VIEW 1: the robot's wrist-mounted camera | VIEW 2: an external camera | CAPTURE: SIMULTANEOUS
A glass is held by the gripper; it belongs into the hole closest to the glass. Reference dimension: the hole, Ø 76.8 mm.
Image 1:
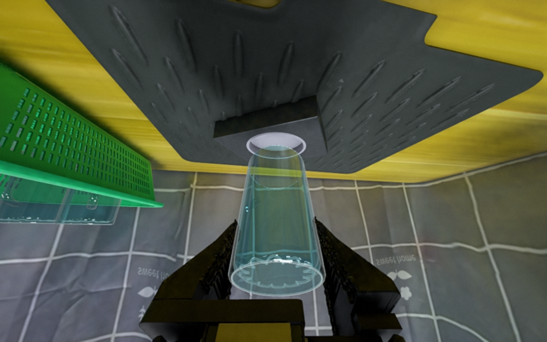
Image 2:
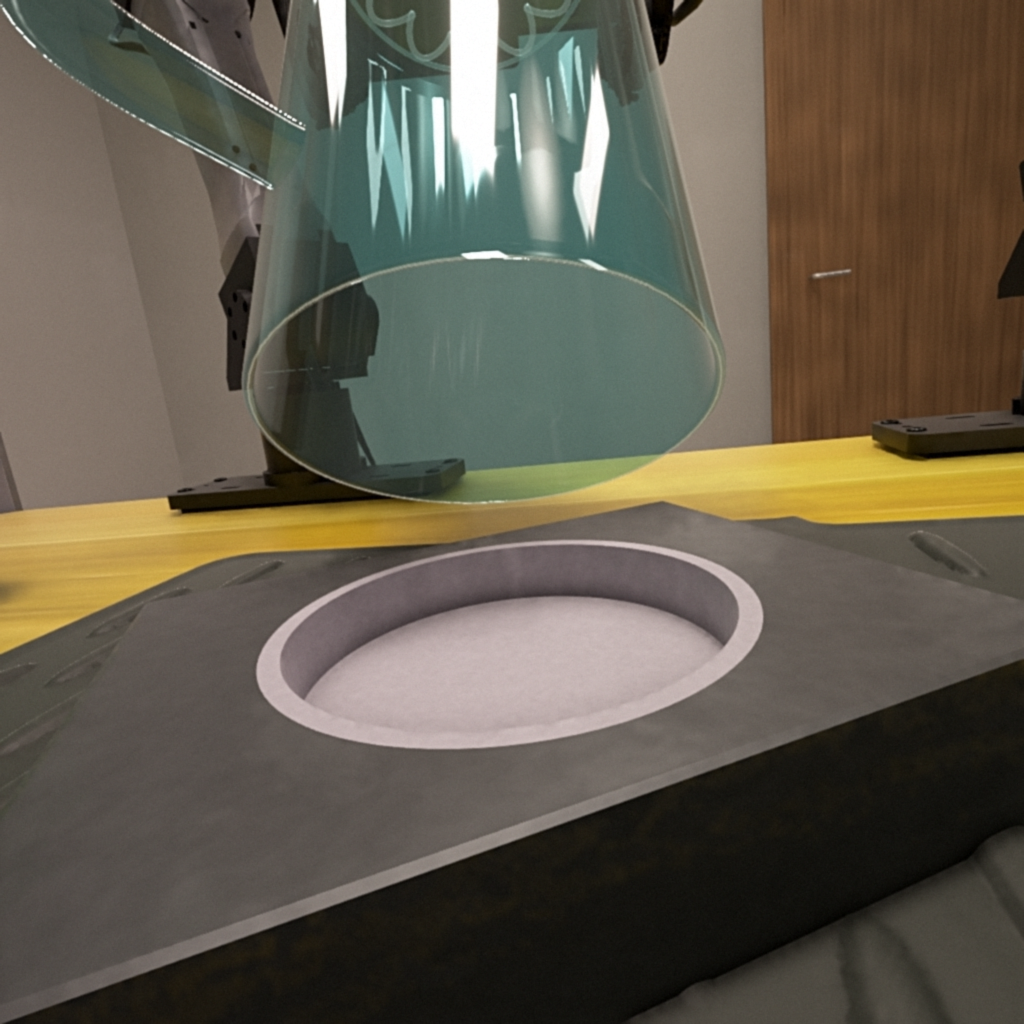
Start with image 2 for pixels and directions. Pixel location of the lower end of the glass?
[489, 421]
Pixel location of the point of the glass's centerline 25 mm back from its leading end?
[483, 299]
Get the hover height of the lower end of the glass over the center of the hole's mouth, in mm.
32.7
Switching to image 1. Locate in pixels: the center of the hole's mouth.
[276, 147]
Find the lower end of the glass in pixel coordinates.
[276, 169]
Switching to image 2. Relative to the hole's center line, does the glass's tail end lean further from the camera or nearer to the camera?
Further
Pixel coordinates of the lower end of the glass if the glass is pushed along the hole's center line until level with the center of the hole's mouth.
[511, 605]
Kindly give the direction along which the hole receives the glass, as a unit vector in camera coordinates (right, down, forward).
[0.11, 0.97, 0.22]
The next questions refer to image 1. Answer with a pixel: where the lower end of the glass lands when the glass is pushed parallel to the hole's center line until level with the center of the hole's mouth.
[276, 147]
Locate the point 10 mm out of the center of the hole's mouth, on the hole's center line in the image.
[276, 154]
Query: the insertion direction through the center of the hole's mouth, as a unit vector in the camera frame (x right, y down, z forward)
[0.02, -0.95, 0.31]
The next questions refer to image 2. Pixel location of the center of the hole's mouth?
[507, 607]
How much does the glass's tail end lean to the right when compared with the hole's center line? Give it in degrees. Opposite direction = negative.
4
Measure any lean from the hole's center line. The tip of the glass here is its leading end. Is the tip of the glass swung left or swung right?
It's swung left.
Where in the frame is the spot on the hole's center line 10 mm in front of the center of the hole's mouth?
[501, 553]
